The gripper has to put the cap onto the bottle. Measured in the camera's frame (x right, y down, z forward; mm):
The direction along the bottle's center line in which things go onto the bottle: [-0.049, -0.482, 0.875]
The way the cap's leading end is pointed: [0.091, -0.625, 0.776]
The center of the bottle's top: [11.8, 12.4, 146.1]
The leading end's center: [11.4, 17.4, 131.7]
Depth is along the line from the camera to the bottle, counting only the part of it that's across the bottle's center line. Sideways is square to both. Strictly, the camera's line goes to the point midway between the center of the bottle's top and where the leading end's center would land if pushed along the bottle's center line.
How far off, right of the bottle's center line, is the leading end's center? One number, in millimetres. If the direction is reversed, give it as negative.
-0.6
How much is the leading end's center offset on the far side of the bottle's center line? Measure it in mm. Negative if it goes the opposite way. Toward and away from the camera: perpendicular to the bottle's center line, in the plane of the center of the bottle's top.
-2.7
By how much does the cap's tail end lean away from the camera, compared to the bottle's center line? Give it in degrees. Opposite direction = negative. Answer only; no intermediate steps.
+8
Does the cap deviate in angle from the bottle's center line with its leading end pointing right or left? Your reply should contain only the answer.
Right
